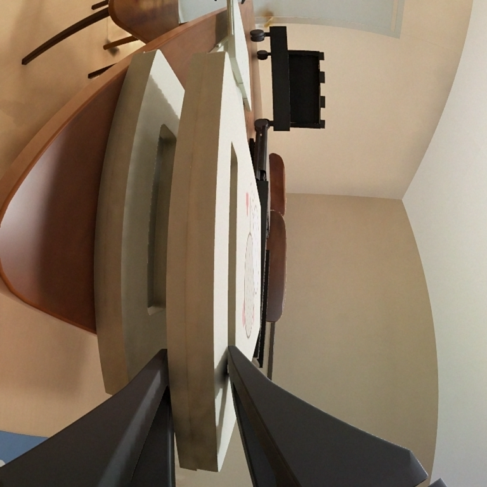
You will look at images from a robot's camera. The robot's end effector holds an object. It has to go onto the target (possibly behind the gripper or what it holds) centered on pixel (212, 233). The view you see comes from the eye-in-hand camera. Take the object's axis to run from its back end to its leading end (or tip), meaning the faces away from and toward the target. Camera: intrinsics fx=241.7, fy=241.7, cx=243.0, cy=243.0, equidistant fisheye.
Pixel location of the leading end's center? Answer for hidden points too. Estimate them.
(234, 263)
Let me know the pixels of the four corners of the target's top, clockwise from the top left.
(158, 45), (238, 183), (234, 299), (132, 404)
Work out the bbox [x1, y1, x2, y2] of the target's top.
[132, 45, 238, 404]
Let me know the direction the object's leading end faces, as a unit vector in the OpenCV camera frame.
[-0.99, 0.00, 0.12]
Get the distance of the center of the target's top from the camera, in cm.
22.6 cm
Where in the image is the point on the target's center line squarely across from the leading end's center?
(237, 233)
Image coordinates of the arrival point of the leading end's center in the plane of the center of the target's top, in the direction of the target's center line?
(208, 262)
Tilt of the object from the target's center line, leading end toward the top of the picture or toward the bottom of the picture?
Down
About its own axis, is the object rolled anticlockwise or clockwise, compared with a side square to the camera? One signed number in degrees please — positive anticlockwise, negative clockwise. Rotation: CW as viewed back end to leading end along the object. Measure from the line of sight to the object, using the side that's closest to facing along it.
-2
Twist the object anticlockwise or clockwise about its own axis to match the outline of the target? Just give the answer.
Anticlockwise
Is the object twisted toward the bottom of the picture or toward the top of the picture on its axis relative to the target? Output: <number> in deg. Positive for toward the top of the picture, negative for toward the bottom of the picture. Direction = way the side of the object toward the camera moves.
4
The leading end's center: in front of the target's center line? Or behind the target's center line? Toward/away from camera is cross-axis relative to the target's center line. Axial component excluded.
In front
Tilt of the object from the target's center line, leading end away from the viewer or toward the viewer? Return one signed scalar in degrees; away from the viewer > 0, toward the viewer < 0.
-1
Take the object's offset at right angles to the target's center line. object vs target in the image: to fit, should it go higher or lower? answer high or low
high
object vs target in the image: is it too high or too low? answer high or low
low
